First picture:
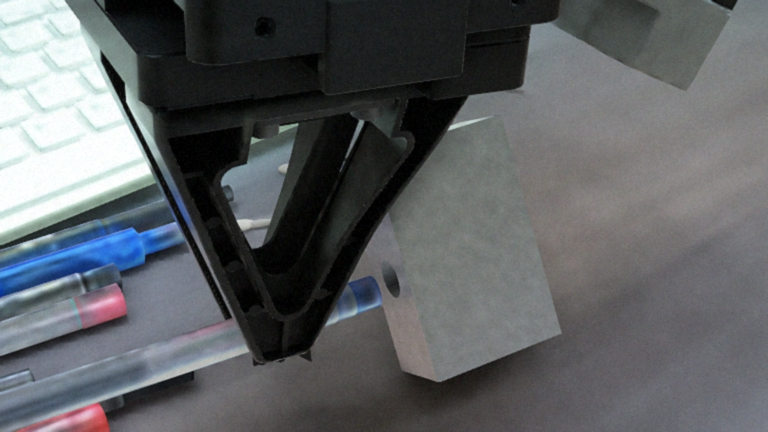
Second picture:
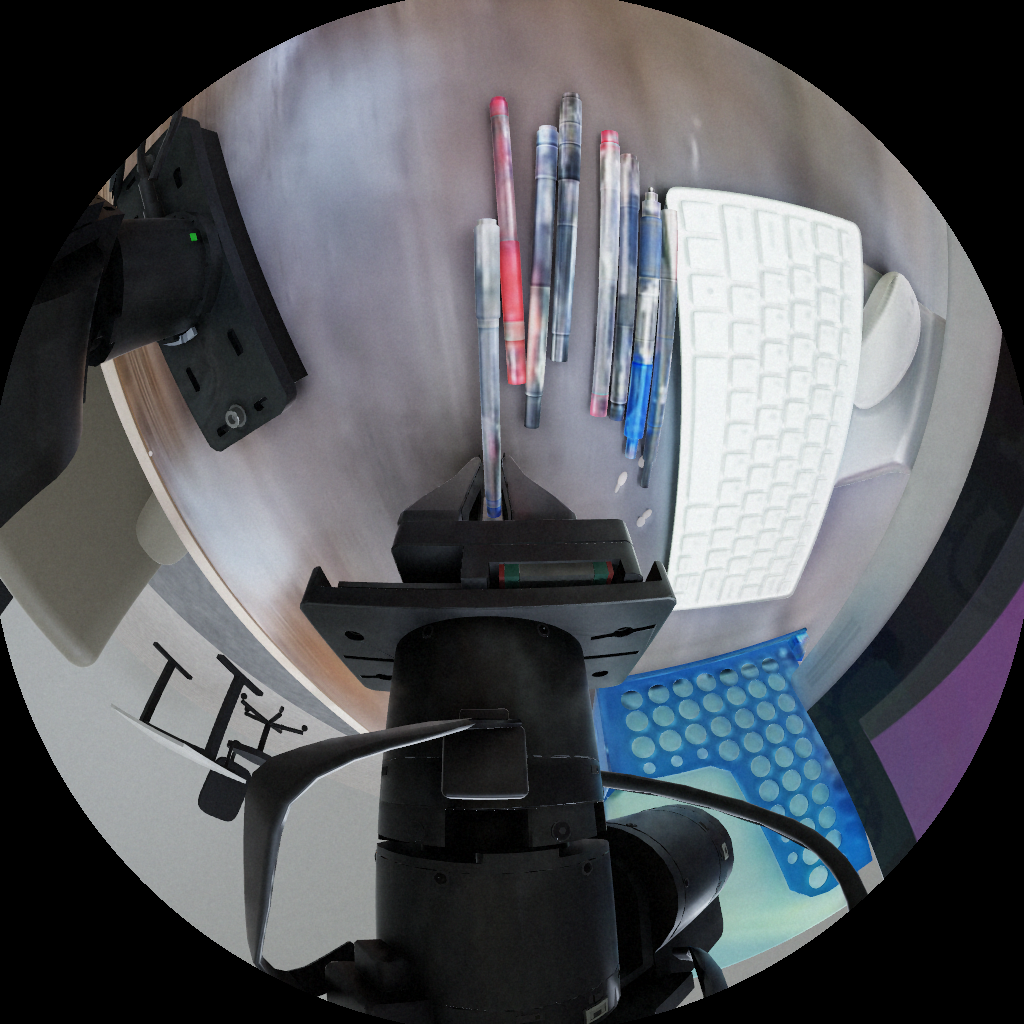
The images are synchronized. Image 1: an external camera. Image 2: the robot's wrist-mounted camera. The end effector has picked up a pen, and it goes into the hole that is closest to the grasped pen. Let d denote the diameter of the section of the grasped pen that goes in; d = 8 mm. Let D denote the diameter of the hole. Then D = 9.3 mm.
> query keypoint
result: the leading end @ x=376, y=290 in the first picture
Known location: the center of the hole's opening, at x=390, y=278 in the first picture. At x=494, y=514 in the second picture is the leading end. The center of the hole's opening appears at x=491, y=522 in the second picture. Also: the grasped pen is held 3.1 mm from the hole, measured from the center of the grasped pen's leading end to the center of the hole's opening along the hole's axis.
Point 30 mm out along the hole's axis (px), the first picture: x=271, y=321
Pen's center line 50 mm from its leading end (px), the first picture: x=171, y=357
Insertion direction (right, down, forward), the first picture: [0.89, -0.30, 0.35]
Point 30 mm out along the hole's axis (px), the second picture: x=489, y=472
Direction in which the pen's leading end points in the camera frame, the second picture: [0.00, 0.80, 0.60]
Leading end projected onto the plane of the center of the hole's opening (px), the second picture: x=494, y=519
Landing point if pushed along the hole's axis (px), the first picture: x=388, y=286
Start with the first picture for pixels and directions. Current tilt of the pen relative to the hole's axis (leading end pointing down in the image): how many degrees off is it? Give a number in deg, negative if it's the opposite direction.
2
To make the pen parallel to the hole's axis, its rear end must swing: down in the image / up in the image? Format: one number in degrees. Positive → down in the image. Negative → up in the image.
2
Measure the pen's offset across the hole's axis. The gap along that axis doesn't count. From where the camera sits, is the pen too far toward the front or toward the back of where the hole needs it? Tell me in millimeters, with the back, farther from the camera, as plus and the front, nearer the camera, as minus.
+3 mm
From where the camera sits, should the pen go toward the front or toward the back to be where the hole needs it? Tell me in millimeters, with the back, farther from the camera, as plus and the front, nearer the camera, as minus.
-3 mm
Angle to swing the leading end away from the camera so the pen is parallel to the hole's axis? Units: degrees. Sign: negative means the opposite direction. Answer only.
-1
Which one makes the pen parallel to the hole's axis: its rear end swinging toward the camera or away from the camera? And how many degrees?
Away, 1°
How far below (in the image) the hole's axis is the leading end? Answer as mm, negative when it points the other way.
1
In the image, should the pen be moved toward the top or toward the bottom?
Top
